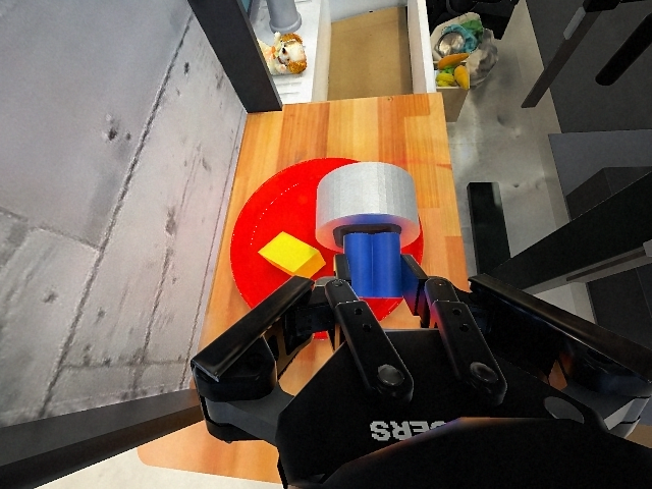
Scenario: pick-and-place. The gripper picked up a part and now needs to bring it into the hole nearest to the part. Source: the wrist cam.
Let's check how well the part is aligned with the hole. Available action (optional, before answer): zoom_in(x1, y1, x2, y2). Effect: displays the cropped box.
zoom_in(320, 190, 450, 320)
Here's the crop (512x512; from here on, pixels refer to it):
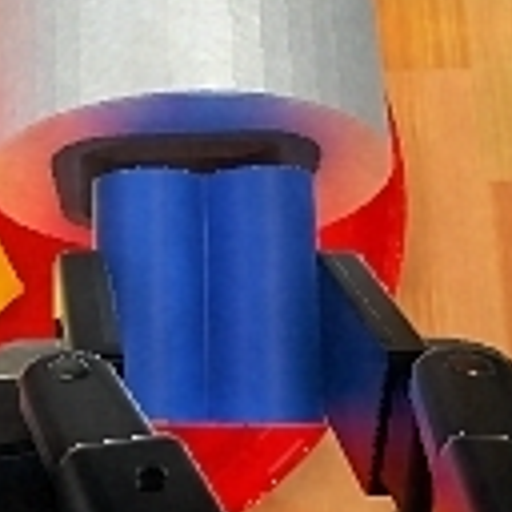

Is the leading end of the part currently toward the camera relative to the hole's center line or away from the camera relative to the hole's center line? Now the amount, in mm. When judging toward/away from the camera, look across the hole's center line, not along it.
9 mm toward

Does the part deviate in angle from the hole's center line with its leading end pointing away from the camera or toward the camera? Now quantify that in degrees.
9° toward

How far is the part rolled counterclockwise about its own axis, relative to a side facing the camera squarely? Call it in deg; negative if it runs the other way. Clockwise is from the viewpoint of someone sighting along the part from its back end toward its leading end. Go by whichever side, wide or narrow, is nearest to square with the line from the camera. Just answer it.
-4

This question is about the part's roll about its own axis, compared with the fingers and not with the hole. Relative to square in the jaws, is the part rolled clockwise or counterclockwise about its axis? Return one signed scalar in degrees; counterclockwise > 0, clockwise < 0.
6

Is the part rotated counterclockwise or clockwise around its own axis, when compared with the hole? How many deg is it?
1° clockwise

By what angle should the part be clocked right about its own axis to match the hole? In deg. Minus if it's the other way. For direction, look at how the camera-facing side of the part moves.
-1

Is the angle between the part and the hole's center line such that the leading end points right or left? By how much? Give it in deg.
1° right

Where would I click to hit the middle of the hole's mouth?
(182, 187)

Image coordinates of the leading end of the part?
(199, 192)

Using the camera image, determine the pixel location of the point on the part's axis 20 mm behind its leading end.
(202, 308)

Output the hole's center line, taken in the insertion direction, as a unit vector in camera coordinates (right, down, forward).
[0.02, -0.93, 0.36]

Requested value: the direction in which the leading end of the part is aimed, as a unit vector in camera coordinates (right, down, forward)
[0.01, -0.98, 0.20]

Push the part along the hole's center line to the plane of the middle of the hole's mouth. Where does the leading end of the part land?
(198, 166)
